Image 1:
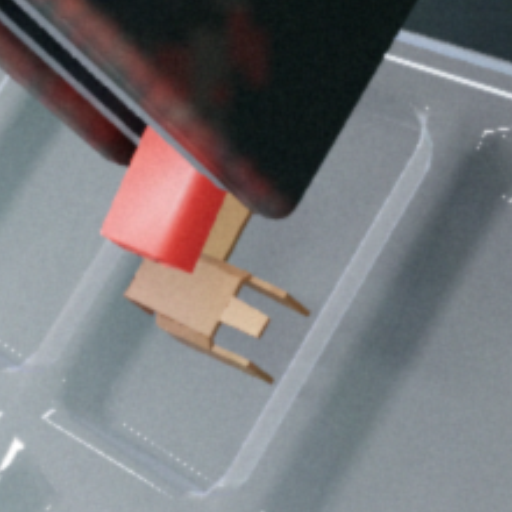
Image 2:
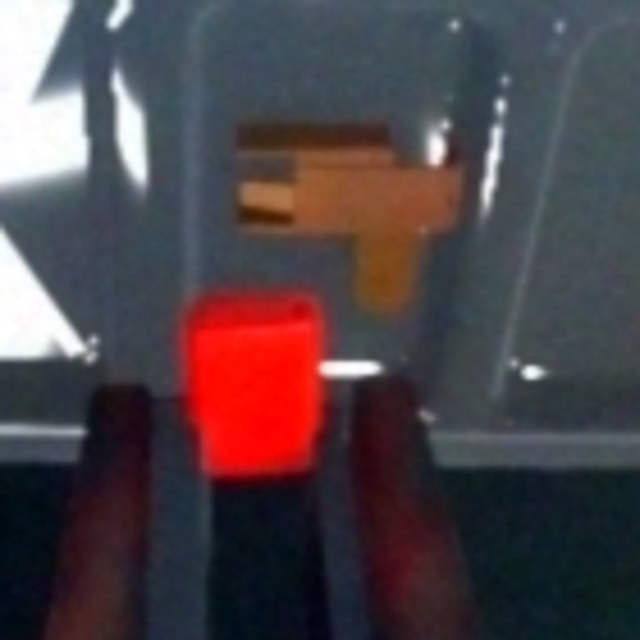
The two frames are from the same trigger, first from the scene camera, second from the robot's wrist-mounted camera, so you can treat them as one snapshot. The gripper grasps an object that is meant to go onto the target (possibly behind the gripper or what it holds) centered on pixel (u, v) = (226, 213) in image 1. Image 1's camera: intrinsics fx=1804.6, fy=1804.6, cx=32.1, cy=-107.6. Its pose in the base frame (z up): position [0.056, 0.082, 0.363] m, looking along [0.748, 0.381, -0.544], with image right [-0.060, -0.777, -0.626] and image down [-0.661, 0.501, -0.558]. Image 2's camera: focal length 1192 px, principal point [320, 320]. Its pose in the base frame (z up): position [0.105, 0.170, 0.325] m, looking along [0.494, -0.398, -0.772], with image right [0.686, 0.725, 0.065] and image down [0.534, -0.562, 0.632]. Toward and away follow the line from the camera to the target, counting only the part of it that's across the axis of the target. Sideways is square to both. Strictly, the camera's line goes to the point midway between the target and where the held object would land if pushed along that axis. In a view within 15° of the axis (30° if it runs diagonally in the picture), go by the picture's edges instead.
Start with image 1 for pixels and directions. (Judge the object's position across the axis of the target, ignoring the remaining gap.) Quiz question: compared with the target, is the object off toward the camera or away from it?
Toward it
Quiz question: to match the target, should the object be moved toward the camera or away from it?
Away from it
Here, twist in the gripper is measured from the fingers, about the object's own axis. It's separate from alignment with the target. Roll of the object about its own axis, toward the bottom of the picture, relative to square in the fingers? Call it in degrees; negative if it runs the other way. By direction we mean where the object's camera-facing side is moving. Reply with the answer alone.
0
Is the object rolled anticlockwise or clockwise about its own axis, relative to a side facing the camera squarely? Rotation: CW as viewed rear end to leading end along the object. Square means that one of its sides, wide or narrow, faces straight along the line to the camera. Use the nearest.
anticlockwise
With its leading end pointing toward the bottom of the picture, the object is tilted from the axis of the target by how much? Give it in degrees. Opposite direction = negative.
-7
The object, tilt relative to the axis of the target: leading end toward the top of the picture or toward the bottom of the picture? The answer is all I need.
up
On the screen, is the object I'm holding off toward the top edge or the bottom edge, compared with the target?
bottom
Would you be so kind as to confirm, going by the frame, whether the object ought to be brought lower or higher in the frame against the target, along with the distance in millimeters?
Higher, 1 mm
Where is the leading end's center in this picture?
[194, 197]
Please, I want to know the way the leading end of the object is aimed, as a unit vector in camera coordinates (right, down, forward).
[0.69, 0.45, 0.56]
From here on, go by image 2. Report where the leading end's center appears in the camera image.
[253, 366]
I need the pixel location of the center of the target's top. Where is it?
[385, 270]
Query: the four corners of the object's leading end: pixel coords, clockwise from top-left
[184, 292], [317, 288], [315, 434], [193, 439]
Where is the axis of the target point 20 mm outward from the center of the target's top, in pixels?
[420, 467]
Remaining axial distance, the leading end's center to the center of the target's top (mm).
14 mm
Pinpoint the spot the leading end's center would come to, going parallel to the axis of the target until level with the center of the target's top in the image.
[248, 240]
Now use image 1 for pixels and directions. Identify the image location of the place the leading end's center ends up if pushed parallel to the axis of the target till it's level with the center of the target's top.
[294, 278]
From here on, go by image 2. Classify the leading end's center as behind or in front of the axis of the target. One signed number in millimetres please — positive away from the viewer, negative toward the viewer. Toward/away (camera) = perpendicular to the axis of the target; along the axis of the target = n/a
-4
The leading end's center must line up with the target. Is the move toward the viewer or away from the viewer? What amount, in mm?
4 mm away
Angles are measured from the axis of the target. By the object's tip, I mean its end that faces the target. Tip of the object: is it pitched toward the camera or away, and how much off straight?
Away, 7°
